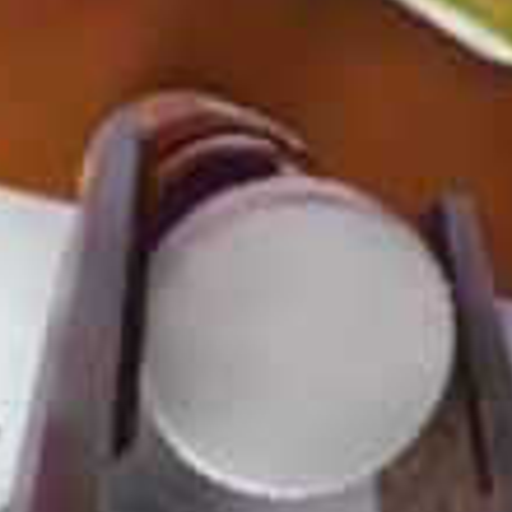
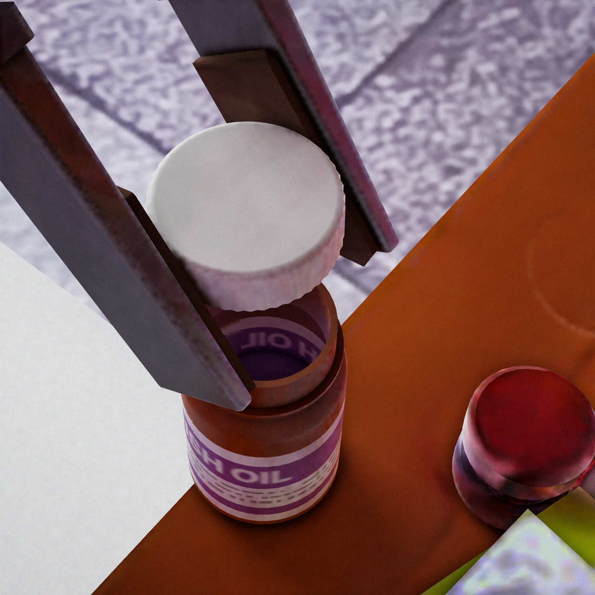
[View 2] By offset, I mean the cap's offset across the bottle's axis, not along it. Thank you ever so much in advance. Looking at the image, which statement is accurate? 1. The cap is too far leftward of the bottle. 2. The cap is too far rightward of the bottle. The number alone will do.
1
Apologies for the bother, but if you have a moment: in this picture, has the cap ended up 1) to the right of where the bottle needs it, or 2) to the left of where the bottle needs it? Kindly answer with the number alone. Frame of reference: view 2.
2
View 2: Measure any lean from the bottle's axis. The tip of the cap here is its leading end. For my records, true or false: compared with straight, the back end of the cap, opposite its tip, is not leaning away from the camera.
False
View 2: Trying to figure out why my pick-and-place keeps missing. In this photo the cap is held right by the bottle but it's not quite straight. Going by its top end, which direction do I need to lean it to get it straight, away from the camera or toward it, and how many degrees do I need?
Toward the camera, 2°
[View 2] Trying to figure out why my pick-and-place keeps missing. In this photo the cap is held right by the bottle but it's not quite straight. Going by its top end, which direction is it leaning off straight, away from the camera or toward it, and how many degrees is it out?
Away from the camera, 2°
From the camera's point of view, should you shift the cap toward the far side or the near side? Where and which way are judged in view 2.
The near side
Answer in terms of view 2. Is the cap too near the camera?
No
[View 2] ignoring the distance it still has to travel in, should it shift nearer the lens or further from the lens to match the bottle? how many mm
nearer the lens, 2 mm
